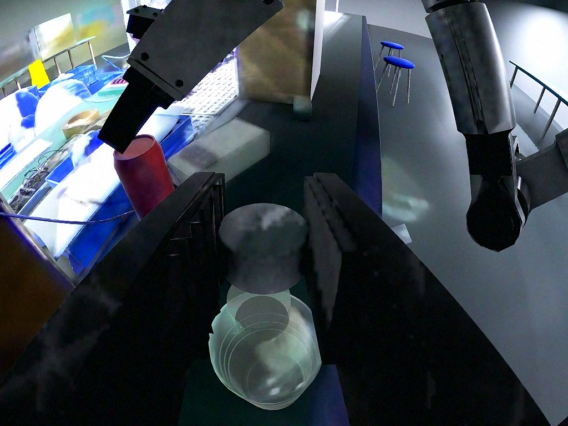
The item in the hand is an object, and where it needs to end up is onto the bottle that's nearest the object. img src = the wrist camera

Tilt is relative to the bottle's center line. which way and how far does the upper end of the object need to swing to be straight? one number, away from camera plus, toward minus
-13°
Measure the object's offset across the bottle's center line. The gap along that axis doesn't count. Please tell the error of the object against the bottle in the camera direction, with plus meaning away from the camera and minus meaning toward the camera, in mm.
+3.0 mm
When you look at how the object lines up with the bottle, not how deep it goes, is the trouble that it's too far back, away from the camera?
Yes
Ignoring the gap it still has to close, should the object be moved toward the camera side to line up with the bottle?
Yes
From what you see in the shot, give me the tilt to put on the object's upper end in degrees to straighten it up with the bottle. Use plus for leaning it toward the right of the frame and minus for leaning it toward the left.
-3°
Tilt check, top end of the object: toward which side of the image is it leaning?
Right
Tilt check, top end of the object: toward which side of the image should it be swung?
Left
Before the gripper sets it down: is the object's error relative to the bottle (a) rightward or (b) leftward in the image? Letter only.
a
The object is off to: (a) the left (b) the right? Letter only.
b
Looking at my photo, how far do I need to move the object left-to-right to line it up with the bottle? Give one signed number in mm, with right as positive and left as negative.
-2.9 mm
